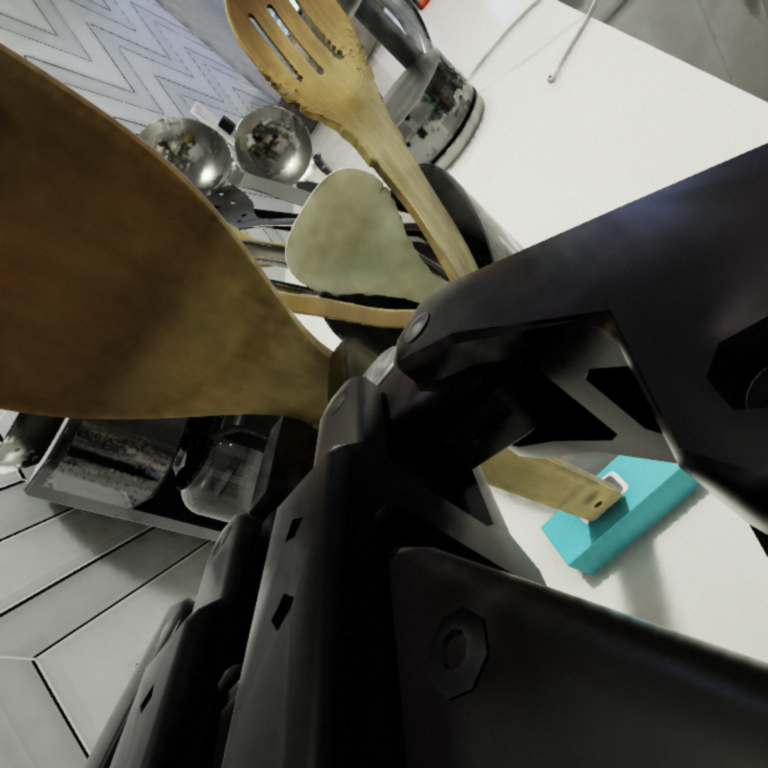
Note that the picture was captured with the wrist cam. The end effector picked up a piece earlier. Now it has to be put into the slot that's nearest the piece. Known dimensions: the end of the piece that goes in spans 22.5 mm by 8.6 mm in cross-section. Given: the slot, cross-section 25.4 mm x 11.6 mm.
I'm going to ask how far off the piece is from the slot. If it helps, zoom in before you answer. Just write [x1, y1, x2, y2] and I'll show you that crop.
[510, 440, 660, 590]
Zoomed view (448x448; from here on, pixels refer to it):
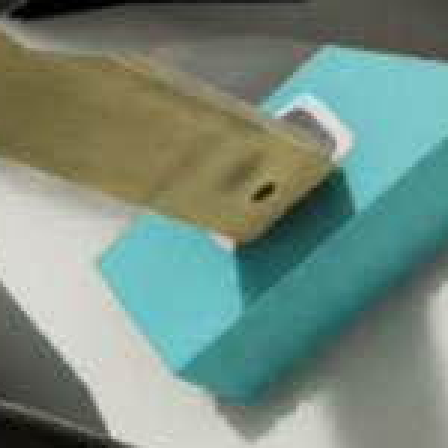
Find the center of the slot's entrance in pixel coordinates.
[266, 170]
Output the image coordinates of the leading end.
[279, 188]
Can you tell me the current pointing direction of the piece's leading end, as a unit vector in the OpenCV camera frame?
[0.71, 0.34, 0.62]
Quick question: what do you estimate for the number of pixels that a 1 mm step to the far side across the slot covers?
5.4
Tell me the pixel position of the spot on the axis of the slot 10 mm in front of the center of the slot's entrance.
[240, 154]
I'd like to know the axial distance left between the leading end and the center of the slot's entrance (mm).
1
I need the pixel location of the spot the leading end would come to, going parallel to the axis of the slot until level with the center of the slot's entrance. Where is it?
[282, 190]
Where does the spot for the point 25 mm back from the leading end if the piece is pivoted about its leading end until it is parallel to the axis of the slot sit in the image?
[210, 149]
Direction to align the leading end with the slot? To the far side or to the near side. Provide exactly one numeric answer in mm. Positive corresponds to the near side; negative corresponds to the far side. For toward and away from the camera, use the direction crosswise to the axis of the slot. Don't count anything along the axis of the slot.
-4
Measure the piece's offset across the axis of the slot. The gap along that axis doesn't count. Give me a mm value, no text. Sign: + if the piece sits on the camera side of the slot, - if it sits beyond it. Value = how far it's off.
4
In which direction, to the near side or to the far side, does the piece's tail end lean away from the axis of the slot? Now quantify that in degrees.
6° to the near side
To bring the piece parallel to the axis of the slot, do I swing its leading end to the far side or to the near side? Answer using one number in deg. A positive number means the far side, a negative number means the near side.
-6
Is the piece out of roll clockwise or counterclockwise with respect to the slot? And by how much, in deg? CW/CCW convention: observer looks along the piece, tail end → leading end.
0°
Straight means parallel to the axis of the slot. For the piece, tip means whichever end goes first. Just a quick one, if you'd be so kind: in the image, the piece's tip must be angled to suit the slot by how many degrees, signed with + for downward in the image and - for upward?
+3°
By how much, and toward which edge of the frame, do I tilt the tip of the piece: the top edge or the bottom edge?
3° toward the bottom edge
